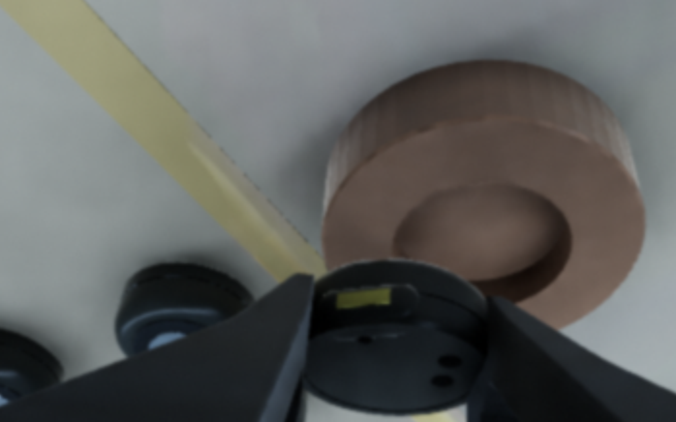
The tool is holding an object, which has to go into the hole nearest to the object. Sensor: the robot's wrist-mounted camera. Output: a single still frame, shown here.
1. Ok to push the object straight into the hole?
Not yet. Tilt the object's back end 2° right and 9° to the near side, pivoting on its leading end. Move the object 14 mm right and 11 mm to the far side. Then push it straight in.
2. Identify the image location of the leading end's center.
(394, 299)
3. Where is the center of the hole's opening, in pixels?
(480, 249)
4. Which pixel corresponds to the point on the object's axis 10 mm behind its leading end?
(391, 358)
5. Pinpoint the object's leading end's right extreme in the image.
(481, 300)
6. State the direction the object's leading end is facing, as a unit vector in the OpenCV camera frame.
[0.06, -0.87, 0.48]
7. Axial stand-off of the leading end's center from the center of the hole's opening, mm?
21 mm
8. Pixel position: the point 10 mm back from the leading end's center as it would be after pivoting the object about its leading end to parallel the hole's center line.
(393, 352)
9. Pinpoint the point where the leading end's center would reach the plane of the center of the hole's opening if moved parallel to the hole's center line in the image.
(395, 204)
